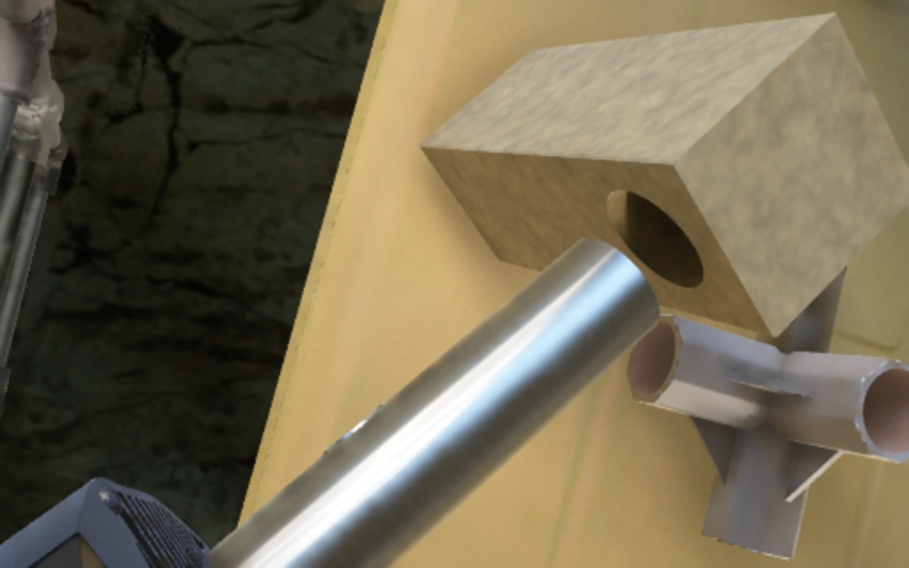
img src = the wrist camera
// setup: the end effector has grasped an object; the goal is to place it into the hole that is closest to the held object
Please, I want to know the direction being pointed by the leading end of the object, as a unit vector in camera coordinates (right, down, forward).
[0.73, -0.60, 0.32]
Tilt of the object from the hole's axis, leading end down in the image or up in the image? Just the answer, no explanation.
down
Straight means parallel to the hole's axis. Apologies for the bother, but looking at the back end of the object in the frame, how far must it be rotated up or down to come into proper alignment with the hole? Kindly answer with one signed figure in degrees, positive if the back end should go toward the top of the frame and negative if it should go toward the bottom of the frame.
-2°
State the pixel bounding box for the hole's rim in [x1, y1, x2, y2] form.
[606, 190, 703, 287]
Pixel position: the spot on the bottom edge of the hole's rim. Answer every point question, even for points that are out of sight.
(698, 285)
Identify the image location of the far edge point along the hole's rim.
(636, 256)
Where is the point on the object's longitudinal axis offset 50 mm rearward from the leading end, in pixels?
(419, 456)
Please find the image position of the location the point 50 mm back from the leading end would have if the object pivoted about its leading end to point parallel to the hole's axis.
(423, 466)
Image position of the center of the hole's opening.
(653, 239)
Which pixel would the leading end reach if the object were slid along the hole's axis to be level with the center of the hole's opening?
(662, 240)
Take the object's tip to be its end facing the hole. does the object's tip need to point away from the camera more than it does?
no
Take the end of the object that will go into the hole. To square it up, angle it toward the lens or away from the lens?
Toward the lens
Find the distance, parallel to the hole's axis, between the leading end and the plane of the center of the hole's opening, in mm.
12.7 mm
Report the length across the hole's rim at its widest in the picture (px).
127 px
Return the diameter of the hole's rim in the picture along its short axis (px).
52 px
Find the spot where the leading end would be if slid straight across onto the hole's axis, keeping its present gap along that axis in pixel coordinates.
(609, 282)
